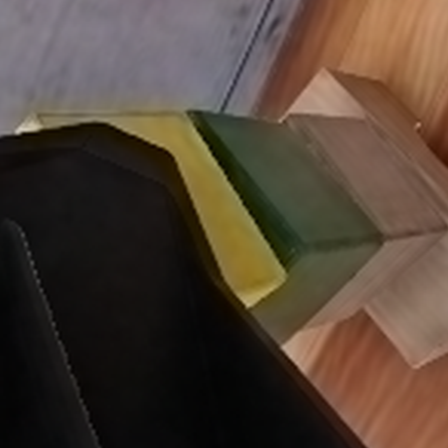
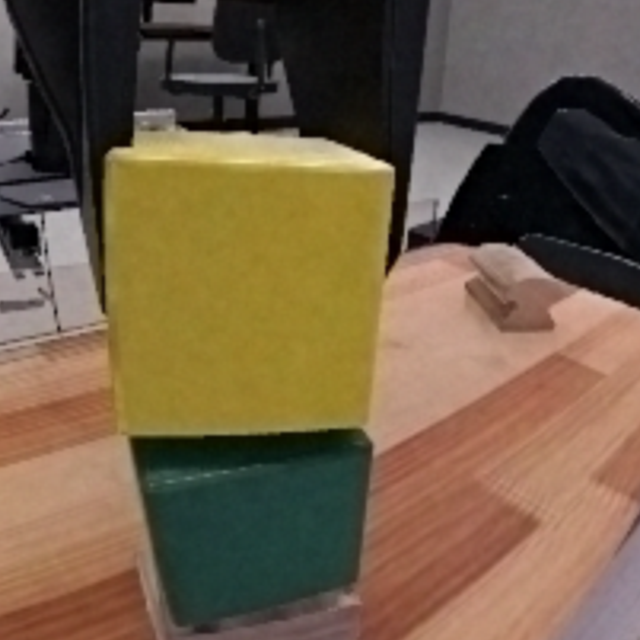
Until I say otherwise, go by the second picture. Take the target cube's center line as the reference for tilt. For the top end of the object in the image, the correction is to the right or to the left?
left
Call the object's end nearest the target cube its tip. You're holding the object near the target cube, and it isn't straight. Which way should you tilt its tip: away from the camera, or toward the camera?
away
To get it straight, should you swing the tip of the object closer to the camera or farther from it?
farther
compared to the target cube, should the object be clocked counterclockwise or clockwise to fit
counterclockwise
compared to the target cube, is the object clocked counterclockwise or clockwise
clockwise
